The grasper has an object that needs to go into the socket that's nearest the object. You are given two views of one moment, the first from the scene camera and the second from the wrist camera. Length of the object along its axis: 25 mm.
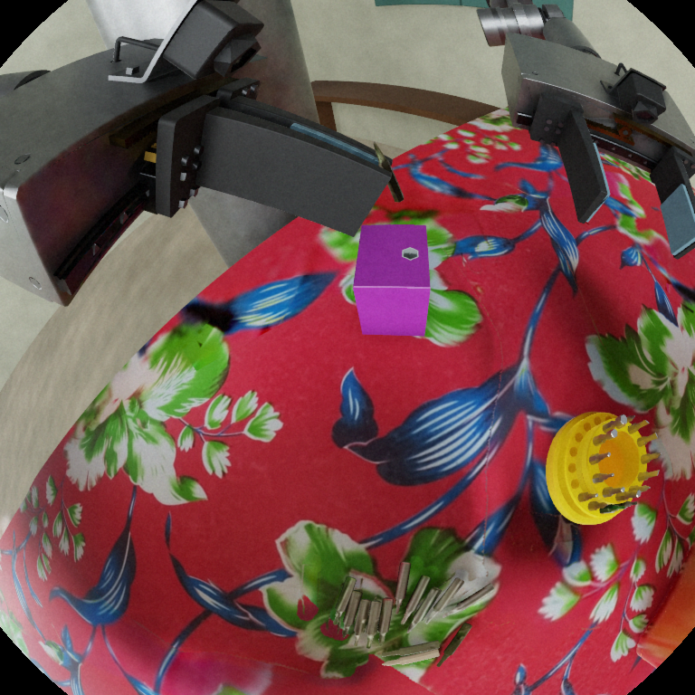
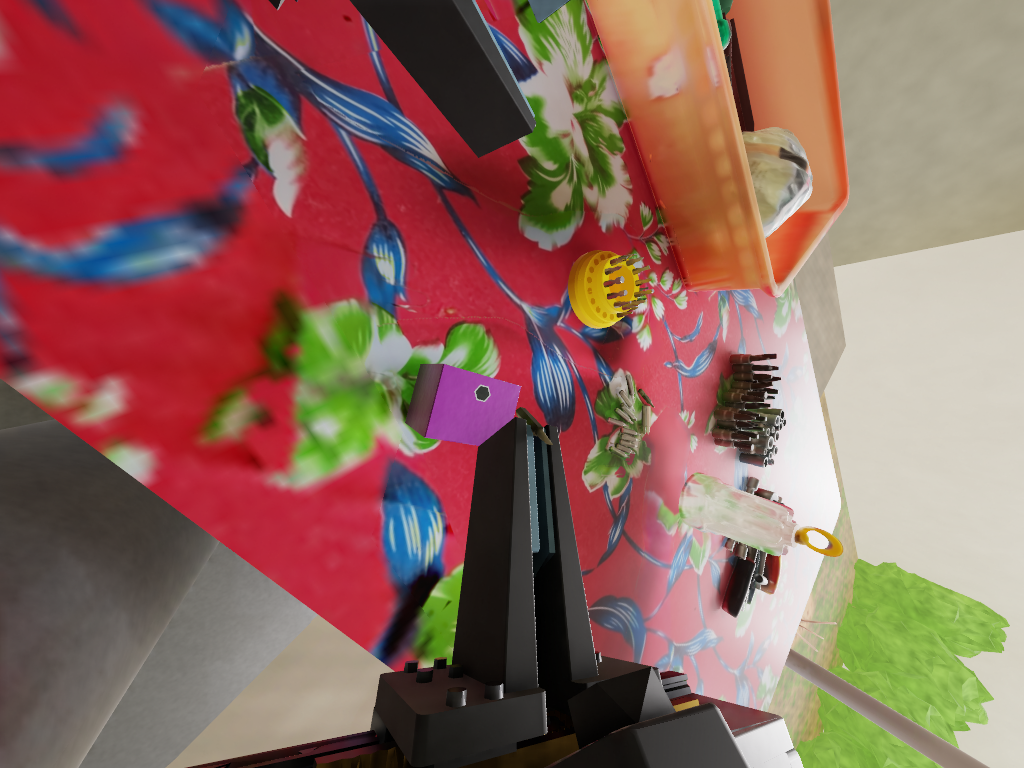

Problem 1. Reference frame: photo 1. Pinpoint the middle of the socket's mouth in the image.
(410, 253)
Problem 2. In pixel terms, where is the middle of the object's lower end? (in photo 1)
(399, 199)
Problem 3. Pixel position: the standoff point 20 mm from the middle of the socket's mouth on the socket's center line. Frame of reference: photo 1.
(410, 219)
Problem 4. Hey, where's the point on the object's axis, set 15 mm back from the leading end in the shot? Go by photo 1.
(385, 166)
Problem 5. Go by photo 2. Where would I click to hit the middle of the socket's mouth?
(482, 393)
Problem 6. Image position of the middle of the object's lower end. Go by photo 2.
(520, 411)
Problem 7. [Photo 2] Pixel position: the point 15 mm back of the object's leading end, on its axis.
(536, 429)
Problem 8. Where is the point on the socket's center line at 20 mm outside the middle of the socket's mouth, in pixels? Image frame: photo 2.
(503, 397)
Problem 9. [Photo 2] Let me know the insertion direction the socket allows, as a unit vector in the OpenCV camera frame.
[-0.51, -0.05, 0.86]
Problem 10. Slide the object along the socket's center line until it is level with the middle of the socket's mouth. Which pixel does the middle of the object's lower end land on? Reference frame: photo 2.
(485, 402)
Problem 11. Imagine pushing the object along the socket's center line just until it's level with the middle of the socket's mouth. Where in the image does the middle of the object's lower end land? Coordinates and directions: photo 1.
(401, 257)
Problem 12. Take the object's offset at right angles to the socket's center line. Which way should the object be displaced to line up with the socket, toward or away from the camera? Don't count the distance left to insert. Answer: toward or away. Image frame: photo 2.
toward
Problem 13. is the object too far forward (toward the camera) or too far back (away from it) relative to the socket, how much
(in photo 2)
too far back, 2 mm
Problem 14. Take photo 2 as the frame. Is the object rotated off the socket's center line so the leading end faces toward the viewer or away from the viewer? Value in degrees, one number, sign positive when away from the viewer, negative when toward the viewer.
6.3
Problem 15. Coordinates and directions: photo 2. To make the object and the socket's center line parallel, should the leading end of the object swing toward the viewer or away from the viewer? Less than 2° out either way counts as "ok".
Toward
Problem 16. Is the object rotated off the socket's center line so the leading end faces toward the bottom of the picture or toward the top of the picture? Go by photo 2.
Up
